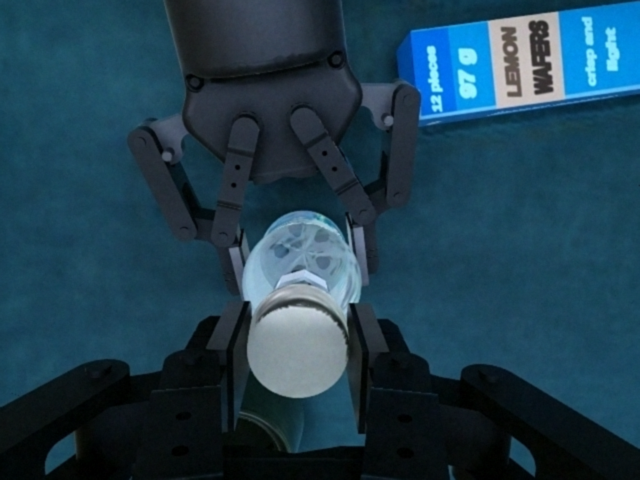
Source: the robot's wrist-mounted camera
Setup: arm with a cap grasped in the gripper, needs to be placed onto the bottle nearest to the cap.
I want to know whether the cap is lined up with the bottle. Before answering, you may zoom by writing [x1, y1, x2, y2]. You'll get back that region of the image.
[220, 210, 420, 410]
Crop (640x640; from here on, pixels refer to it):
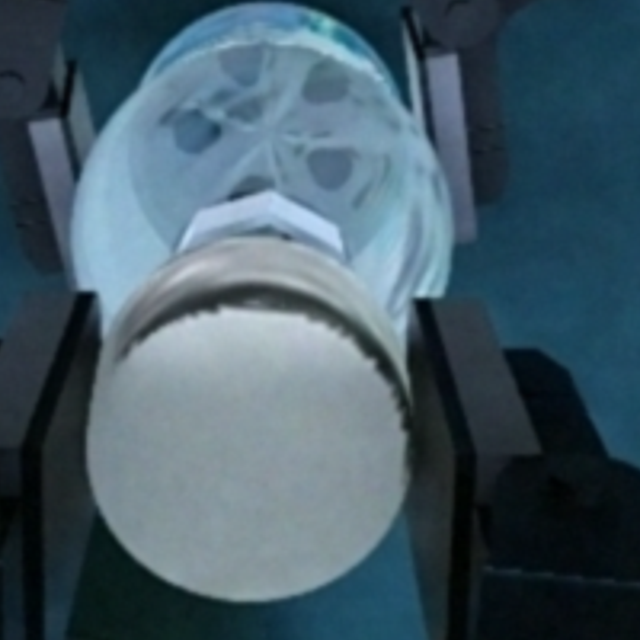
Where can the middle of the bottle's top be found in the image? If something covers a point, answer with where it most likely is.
(258, 315)
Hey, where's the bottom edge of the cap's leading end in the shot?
(253, 510)
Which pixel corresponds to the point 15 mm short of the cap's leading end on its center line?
(251, 438)
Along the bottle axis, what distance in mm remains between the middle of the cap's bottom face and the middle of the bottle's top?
Unclear from nearly end-on: roughly 25 to 46 mm. A look from the side would help.
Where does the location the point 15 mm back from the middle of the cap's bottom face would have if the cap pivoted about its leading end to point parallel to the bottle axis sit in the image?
(249, 422)
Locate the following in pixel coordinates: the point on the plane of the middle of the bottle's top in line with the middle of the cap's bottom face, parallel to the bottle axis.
(257, 294)
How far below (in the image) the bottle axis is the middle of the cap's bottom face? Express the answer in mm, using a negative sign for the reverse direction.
-2.6
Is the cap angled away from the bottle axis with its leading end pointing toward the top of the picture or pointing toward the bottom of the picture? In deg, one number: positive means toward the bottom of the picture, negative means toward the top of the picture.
-6
